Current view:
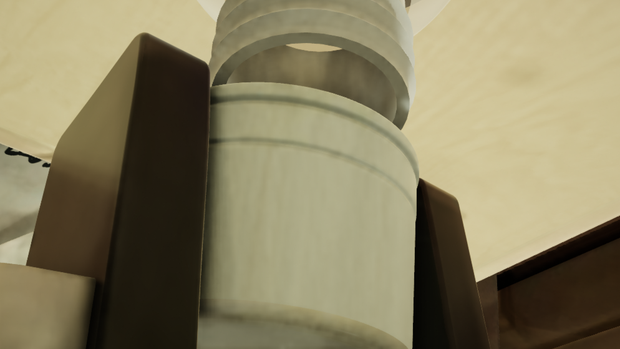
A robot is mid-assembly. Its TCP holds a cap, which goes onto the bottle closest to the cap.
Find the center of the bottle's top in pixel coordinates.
(309, 107)

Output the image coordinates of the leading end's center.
(280, 164)

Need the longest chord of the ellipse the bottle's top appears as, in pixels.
200 px

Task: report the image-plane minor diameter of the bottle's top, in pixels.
134 px

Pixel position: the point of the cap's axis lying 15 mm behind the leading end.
(266, 285)

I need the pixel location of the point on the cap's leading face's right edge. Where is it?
(416, 178)

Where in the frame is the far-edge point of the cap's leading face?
(278, 223)

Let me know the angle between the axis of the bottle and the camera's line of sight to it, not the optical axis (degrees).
49°

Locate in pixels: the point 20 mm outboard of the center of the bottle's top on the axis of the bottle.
(300, 245)

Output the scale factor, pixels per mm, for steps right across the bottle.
7.9

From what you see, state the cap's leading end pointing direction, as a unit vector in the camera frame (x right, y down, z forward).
[0.08, -0.86, 0.50]

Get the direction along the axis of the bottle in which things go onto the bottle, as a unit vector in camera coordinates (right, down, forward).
[0.05, -0.81, 0.59]

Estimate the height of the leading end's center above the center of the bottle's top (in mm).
9.4 mm

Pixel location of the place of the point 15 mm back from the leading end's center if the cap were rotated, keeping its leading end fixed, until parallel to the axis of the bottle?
(269, 279)

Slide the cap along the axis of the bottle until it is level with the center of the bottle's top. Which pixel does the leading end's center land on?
(286, 104)

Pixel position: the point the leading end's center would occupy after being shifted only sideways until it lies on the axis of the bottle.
(305, 167)

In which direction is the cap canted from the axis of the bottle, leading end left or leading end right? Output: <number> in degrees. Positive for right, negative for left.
1

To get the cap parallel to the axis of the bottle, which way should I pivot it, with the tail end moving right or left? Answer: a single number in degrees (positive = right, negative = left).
1

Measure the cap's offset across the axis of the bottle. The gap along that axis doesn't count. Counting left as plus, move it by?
-3.0 mm

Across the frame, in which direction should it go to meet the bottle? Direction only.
right

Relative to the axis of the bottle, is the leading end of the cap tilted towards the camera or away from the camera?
towards

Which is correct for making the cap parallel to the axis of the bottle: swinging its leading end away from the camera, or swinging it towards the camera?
away

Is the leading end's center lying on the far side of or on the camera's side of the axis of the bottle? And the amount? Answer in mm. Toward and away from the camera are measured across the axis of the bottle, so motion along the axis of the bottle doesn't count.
camera's side, 0.1 mm
